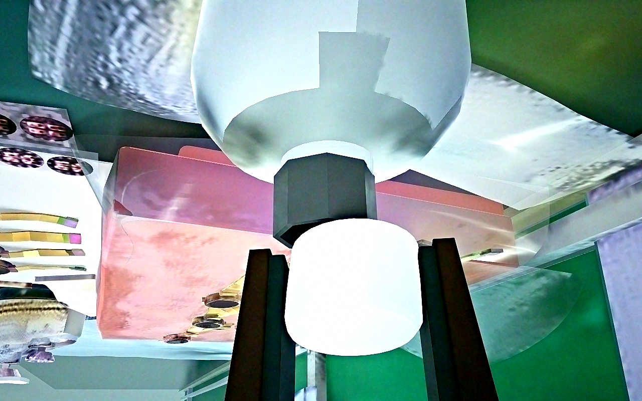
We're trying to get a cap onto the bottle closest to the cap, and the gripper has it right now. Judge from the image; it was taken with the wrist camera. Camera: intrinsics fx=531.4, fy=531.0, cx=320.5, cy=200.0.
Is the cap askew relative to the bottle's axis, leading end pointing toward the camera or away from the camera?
away
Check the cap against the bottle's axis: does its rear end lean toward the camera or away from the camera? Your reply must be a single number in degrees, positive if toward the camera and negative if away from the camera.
+14
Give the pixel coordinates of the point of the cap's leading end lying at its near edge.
(355, 218)
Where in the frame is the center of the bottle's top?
(326, 236)
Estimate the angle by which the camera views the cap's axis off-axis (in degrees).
59
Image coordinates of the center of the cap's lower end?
(354, 254)
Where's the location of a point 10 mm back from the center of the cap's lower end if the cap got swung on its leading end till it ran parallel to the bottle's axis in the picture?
(356, 298)
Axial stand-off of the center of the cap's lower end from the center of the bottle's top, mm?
4.1 mm
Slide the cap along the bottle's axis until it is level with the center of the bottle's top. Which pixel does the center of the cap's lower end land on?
(353, 236)
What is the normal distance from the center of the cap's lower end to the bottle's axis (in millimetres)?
6.2
